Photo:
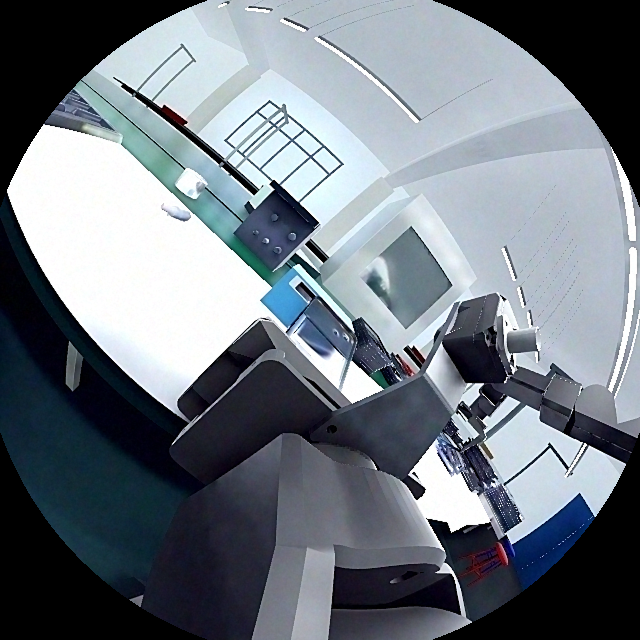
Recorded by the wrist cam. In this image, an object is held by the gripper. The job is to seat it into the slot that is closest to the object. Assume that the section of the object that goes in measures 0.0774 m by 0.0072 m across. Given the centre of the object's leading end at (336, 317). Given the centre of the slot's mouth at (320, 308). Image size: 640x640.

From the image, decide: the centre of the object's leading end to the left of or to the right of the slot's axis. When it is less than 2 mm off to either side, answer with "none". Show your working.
Leading end at (336, 317), slot at (320, 308)
Gap along the axis ≈ 11.0 mm
Pushed straight in, it lands at (336, 315)
Its miss has a component of 16.4 px to the right
Scale that way ≈ 0.78 px/mm
Offset = 16.4 / 0.78 = 21.0 mm
Answer: Right
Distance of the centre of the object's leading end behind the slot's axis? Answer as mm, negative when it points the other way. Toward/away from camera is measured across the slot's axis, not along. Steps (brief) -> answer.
Leading end at (336, 317), slot at (320, 308)
Gap along the axis ≈ 11.0 mm
Pushed straight in, it lands at (336, 315)
Its miss has a component of 6.9 px away from the viewer
Scale that way ≈ 0.75 px/mm
Offset = 6.9 / 0.75 = 9.2 mm
Answer: 9.2
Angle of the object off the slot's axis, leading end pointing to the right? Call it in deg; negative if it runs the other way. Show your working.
Leading end at (336, 317)
50 mm back along its center line: (326, 338)
If it were straight, that would be at (338, 331)
The difference has a component of 11.9 px to the left
At about 0.95 px/mm, that's 11.9 / 0.95 = 12.5 mm
Its rear end leans asin(12.5 / 50) = 14° that way, so its leading end points to the right
Answer: 14
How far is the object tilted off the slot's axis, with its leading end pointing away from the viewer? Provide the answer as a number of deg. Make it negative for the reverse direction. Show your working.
Leading end at (336, 317)
50 mm back along its center line: (326, 338)
If it were straight, that would be at (338, 331)
The difference has a component of 7.6 px away from the viewer
At about 0.88 px/mm, that's 7.6 / 0.88 = 8.6 mm
Its rear end leans asin(8.6 / 50) = 10° that way, so its leading end points toward the viewer
Answer: -10
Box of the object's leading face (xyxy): [316, 295, 356, 338]
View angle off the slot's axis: 15°
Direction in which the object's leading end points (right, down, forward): [0.29, -0.45, 0.85]
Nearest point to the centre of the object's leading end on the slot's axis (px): (319, 310)
